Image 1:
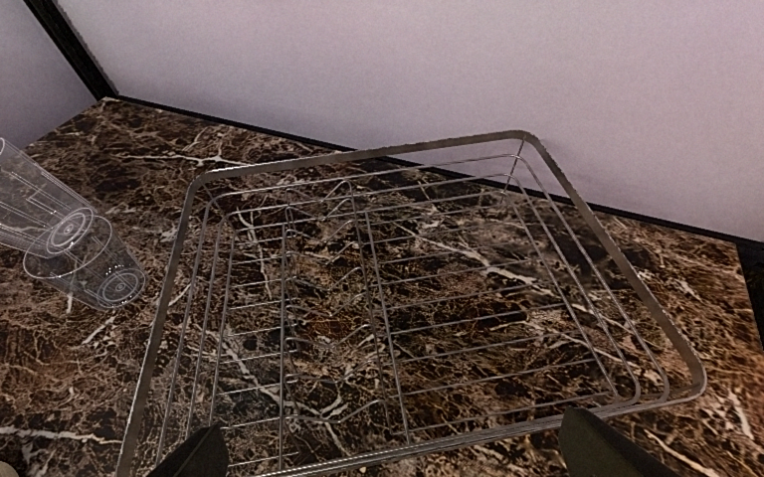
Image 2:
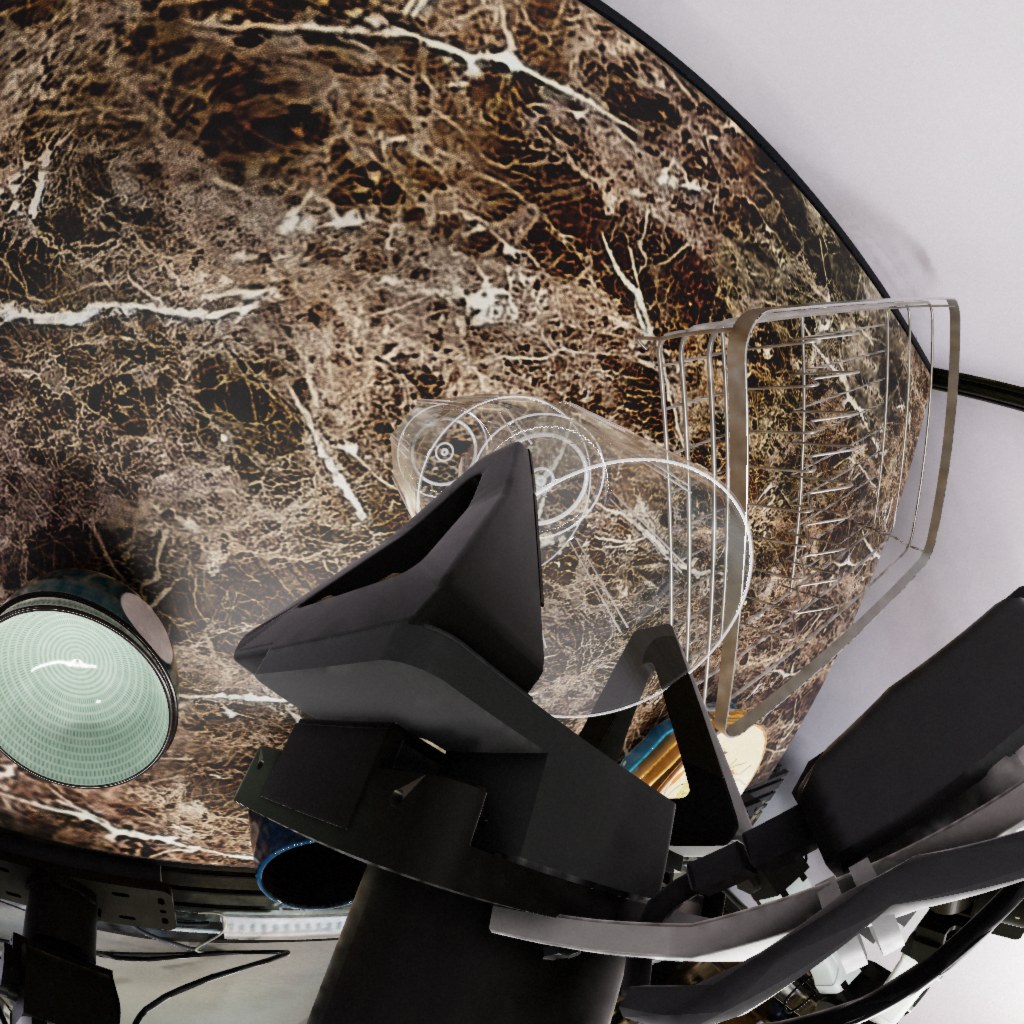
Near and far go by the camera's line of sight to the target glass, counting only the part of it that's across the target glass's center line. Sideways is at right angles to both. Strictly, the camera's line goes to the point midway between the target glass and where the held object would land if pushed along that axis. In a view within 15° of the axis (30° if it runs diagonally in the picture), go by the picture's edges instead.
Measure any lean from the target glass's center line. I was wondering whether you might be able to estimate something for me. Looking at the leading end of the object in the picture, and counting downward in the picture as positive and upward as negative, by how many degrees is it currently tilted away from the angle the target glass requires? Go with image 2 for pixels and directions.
-14°
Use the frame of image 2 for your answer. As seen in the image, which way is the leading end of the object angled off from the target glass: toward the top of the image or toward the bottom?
top
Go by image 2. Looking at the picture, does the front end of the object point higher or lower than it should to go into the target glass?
higher
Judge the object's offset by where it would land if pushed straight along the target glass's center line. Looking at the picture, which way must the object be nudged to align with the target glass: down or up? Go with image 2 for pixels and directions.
Down
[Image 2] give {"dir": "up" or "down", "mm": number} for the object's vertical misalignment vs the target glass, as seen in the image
{"dir": "up", "mm": 10.9}
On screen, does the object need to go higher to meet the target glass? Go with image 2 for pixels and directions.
No
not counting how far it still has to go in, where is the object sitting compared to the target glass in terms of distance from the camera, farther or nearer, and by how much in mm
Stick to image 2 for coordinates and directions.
farther, 0.8 mm
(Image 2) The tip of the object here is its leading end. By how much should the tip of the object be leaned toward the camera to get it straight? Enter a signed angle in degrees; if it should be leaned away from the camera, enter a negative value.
10°
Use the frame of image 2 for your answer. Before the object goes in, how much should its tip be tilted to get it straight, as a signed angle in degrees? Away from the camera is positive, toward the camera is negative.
-10°
